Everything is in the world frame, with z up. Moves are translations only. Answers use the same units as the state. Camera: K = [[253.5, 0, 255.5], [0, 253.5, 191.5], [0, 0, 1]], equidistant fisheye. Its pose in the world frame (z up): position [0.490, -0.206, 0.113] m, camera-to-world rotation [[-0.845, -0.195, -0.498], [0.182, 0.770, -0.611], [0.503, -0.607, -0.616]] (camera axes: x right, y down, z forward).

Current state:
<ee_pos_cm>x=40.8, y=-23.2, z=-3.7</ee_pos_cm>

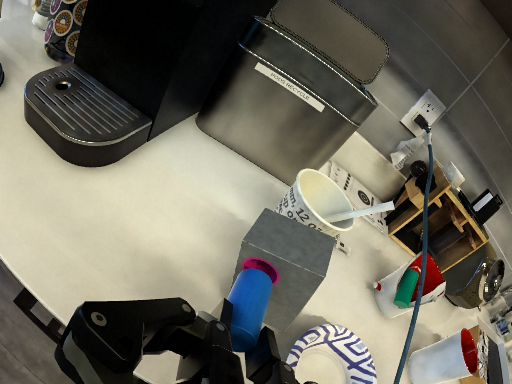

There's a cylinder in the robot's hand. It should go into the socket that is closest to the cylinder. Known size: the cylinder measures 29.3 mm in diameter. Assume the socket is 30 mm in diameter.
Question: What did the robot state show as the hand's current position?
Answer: x=40.8, y=-23.2, z=-3.7
